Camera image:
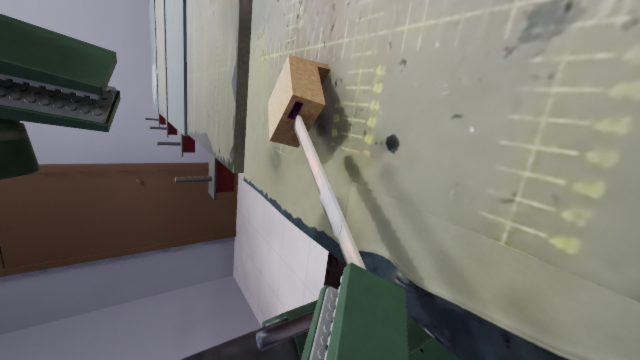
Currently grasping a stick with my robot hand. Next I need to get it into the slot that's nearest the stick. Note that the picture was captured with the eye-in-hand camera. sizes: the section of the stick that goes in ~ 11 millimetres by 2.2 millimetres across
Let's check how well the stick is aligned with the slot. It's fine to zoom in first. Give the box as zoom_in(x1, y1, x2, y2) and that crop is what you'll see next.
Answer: zoom_in(240, 80, 350, 190)
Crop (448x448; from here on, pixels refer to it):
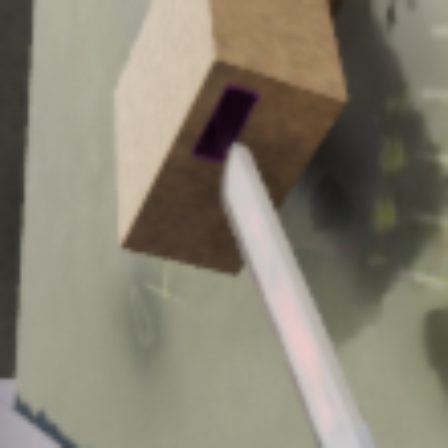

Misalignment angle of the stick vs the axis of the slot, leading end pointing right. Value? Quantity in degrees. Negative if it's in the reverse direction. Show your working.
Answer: Leading end at [229, 163]
50 mm back along its center line: [333, 418]
If it were straight, that would be at [260, 438]
The difference has a component of 74.5 px right
At about 7.96 px/mm, that's 74.5 / 7.96 = 9.4 mm
Its back end leans asin(9.4 / 50) = 11° that way, so its leading end points left
=> -11

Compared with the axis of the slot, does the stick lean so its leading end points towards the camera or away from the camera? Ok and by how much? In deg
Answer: away, 2°

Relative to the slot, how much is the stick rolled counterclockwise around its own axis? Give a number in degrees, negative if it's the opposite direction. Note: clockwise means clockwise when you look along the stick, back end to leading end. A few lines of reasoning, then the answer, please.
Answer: Across its leading end, its midline runs from [223, 163] to [236, 163]
Matched to the slot, that would run from [223, 162] to [236, 165]
So it's rolled about 12° counterclockwise
=> 12

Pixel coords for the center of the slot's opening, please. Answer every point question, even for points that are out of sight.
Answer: [225, 124]

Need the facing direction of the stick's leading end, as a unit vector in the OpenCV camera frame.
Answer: [-0.31, -0.77, 0.56]

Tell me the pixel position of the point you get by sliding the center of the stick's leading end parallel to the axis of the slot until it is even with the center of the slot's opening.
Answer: [225, 123]

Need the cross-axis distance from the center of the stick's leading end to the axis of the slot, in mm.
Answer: 0.3 mm
